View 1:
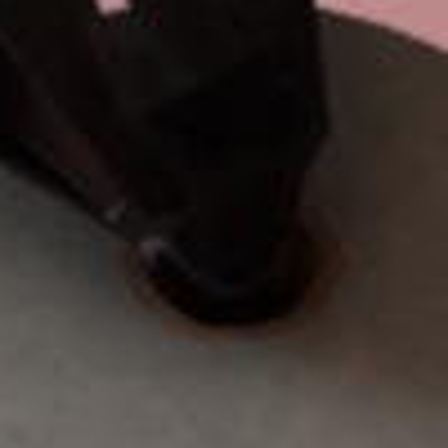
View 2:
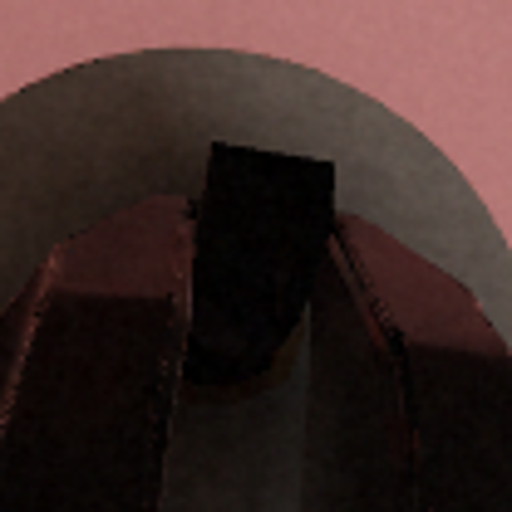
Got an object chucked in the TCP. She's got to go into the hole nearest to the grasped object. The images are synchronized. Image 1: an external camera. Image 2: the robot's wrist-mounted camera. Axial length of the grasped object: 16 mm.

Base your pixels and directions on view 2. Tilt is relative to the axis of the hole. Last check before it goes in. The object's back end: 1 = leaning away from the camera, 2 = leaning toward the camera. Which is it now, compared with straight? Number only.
1
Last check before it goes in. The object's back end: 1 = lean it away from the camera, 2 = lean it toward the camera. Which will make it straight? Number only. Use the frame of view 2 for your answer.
2
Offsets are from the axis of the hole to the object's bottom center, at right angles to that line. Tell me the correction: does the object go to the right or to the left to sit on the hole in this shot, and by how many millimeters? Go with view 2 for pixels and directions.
To the left, 1.7 millimeters
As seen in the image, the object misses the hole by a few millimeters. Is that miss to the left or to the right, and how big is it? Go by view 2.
To the right, 1.7 mm
